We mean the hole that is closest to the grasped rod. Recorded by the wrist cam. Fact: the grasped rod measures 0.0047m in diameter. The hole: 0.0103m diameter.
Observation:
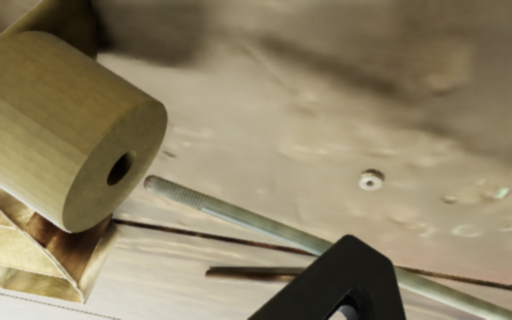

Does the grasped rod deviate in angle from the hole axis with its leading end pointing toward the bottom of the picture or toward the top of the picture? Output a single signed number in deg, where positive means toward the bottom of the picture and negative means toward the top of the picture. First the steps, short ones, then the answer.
Leading end at (145, 180)
50 mm back along its center line: (322, 248)
If it were straight, that would be at (312, 290)
The difference has a component of 42.4 px toward the top of the picture
At about 3.93 px/mm, that's 42.4 / 3.93 = 10.8 mm
Its back end leans asin(10.8 / 50) = 12° that way, so its leading end points toward the bottom of the picture
Answer: 12
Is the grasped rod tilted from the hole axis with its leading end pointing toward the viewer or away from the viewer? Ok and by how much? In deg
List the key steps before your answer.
If it were straight, the grasped rod would be seen about 74° from end-on
It's seen about 82° from end-on
Its back end leans 82 - 74 = 8° away from the viewer, so its leading end points toward the viewer
Answer: toward, 8°
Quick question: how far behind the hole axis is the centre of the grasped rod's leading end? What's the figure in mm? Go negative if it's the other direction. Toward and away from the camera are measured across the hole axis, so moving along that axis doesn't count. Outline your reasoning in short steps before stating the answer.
Leading end at (145, 180), hole at (121, 168)
Gap along the axis ≈ 5.5 mm
Pushed straight in, it lands at (127, 169)
Its miss has a component of 5.4 px away from the viewer
Scale that way ≈ 1.41 px/mm
Offset = 5.4 / 1.41 = 3.8 mm
Answer: 3.8
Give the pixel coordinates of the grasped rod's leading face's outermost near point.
(144, 179)
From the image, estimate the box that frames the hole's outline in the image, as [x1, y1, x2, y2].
[106, 150, 135, 185]
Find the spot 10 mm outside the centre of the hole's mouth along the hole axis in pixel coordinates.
(155, 190)
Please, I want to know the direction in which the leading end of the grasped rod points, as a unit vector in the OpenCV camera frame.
[-0.92, -0.37, -0.10]
